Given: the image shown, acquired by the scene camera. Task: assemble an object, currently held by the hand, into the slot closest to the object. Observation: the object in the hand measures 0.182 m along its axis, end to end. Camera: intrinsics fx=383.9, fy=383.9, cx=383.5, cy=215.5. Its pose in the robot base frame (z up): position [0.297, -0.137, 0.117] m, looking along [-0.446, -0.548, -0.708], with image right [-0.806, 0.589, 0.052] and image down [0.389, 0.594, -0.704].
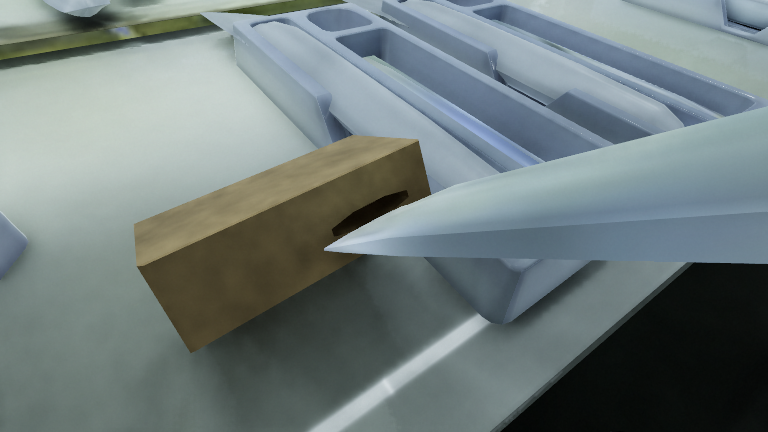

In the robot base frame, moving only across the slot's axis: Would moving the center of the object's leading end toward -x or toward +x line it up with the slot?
-x

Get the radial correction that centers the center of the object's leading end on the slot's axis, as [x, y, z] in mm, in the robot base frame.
[-6.0, 0.1, -0.1]

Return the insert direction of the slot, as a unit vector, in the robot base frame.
[0.00, -0.89, -0.46]

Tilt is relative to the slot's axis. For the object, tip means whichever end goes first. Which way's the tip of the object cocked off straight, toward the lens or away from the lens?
Away

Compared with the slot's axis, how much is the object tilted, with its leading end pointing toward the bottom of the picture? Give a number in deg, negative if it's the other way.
13.1

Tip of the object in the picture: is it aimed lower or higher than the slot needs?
lower

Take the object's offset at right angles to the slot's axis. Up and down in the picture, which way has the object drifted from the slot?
Down

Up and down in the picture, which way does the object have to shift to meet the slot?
Up

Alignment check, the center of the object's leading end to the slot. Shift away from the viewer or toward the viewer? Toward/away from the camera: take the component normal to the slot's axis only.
Away

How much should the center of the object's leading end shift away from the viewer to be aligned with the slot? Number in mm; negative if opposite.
4.5

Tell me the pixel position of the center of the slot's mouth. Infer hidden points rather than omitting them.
(372, 212)

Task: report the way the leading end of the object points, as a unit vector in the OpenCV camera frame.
[-0.45, 0.08, 0.89]

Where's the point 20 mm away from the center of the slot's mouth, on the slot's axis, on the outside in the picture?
(424, 231)

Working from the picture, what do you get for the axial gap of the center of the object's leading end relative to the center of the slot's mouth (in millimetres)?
6.2

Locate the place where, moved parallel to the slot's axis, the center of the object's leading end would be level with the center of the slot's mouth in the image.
(351, 221)

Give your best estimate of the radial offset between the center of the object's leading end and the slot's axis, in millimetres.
6.0
